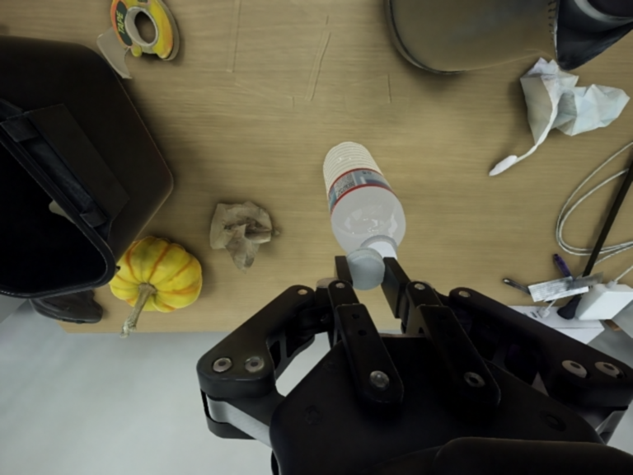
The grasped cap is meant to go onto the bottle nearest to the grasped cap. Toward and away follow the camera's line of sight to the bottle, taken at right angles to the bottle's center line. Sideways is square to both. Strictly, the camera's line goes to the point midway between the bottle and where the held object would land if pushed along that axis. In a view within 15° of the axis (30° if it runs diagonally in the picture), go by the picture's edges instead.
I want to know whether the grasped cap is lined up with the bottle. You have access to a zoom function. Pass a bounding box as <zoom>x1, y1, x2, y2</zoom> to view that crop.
<zoom>300, 190, 430, 320</zoom>
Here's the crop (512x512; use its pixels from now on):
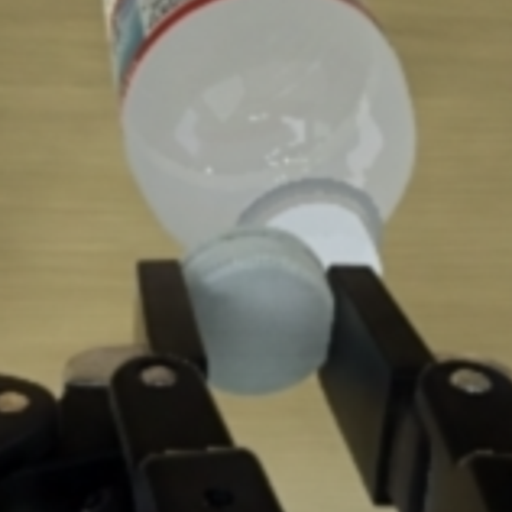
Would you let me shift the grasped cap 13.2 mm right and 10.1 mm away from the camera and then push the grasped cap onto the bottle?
No. Tilt the grasped cap's tail end 11.5 degrees away from the camera, pivoting on its leading end. Then make that move, and guide it straight on.
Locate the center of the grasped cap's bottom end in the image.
(246, 295)
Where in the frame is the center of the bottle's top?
(320, 280)
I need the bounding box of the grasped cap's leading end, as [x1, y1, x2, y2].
[165, 224, 327, 362]
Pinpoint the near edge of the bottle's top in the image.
(308, 236)
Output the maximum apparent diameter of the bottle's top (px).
124 px
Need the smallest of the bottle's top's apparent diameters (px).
87 px
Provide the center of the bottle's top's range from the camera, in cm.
19.1 cm
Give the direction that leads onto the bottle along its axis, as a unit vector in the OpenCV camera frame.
[-0.04, -0.60, 0.80]
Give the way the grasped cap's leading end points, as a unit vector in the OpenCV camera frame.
[0.02, -0.43, 0.90]
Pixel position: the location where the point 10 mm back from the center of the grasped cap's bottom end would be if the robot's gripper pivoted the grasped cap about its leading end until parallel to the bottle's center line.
(257, 337)
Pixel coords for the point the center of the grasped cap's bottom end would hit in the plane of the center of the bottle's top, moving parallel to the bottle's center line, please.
(237, 262)
